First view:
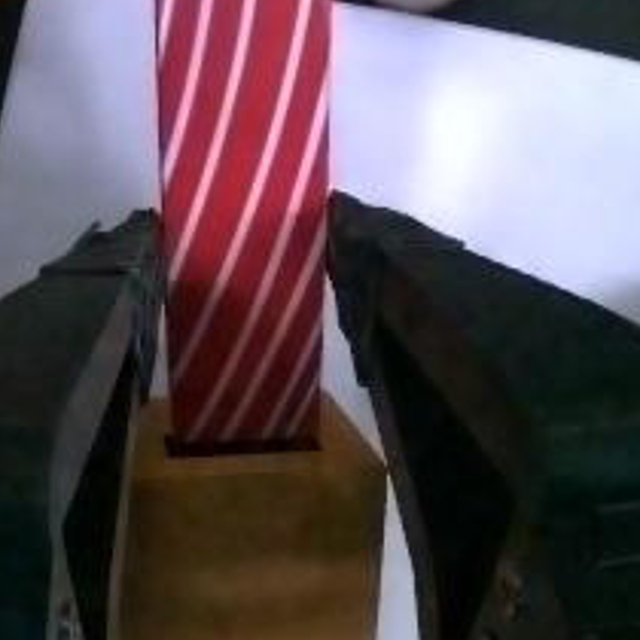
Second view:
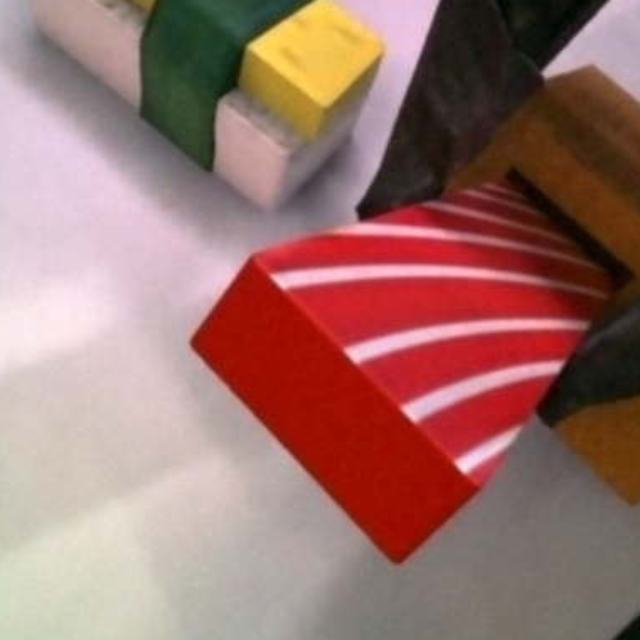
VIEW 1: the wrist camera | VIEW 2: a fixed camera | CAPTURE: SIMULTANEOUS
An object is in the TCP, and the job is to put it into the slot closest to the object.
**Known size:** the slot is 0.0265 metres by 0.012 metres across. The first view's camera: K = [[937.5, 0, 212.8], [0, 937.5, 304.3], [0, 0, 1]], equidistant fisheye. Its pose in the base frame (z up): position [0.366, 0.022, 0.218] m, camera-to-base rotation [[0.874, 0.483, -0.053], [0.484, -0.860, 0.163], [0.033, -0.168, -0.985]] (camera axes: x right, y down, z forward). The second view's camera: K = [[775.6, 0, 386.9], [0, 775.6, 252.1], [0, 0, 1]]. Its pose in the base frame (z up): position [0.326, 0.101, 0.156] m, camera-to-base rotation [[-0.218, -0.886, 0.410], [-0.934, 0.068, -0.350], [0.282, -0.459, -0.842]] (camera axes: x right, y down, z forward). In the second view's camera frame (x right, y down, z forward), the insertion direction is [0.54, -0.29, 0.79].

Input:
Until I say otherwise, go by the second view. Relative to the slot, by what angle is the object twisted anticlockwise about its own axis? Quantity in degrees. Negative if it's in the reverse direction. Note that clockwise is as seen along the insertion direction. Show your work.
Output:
Across its leading end, its midline runs from (485, 200) to (598, 303)
Matched to the slot, that would run from (484, 201) to (599, 302)
So it's rolled about 1° clockwise
Final answer: -1
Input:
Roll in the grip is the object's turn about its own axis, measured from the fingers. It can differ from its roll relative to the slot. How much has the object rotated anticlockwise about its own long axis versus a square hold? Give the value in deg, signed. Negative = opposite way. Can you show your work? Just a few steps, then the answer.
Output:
Across its leading end, its midline runs from (485, 200) to (598, 303)
Square in the fingers, that would run from (488, 196) to (594, 307)
So it's rolled about 4° anticlockwise
Final answer: 4
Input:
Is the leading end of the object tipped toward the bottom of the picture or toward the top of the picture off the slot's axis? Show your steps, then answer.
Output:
Leading end at (540, 250)
50 mm back along its center line: (435, 325)
If it were straight, that would be at (370, 379)
The difference has a component of 66.9 px toward the top of the picture
At about 8.1 px/mm, that's 66.9 / 8.1 = 8.3 mm
Its back end leans asin(8.3 / 50) = 10° that way, so its leading end points toward the bottom of the picture
Final answer: down
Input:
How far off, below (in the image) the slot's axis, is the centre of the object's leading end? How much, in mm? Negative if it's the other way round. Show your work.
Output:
Leading end at (540, 250), slot at (551, 244)
Gap along the axis ≈ 2.7 mm
Pushed straight in, it lands at (546, 246)
Its miss has a component of 2.8 px toward the bottom of the picture
Scale that way ≈ 5.65 px/mm
Offset = 2.8 / 5.65 = 0.5 mm
Final answer: 0.5
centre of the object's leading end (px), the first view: (242, 426)
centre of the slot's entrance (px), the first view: (241, 442)
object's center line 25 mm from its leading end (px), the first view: (243, 295)
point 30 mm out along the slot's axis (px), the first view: (242, 271)
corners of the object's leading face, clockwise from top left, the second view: (505, 176), (620, 281), (576, 325), (465, 222)
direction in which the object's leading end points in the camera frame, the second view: [0.40, -0.16, 0.90]
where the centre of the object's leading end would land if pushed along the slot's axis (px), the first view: (242, 440)
